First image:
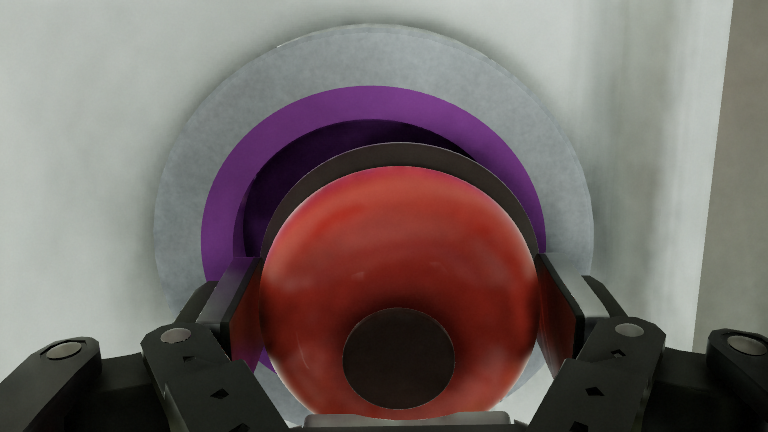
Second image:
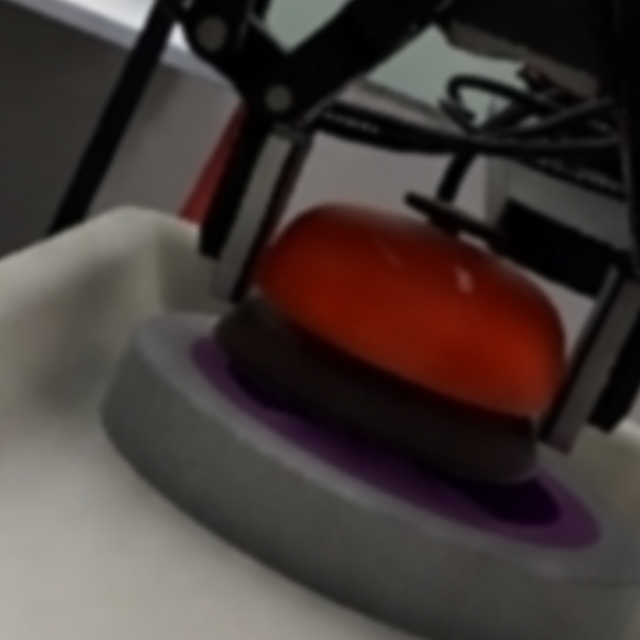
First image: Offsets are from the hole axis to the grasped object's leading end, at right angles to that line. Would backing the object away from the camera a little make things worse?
Yes
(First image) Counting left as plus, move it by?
7.0 mm
